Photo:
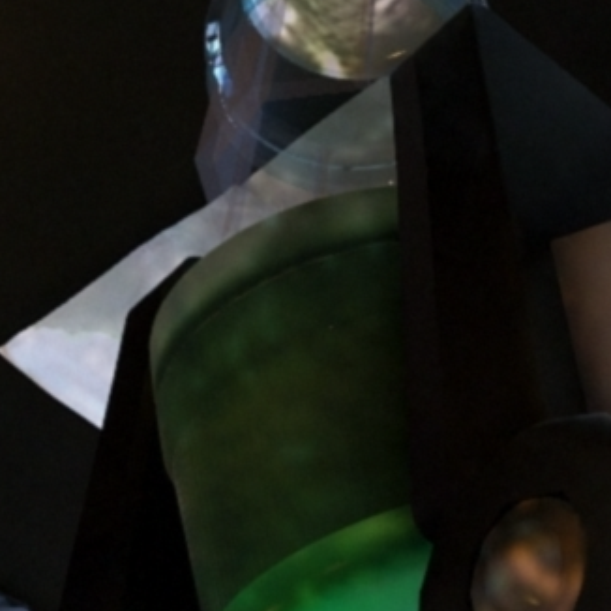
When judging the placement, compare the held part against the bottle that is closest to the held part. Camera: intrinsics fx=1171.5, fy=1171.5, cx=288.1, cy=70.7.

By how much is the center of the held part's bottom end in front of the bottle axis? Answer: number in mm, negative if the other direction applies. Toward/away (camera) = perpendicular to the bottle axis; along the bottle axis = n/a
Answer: -1.0
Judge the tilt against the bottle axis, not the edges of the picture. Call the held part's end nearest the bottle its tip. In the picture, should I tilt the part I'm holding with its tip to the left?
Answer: No
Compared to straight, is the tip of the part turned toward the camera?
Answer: Yes
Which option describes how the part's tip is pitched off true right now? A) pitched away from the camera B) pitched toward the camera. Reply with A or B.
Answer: B
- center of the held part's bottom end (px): x=343, y=313
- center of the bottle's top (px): x=334, y=188
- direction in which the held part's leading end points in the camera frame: [-0.23, -0.68, 0.69]
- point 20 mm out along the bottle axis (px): x=313, y=401
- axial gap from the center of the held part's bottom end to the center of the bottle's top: 11.5 mm
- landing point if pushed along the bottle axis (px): x=352, y=200
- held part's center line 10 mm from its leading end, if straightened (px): x=334, y=436
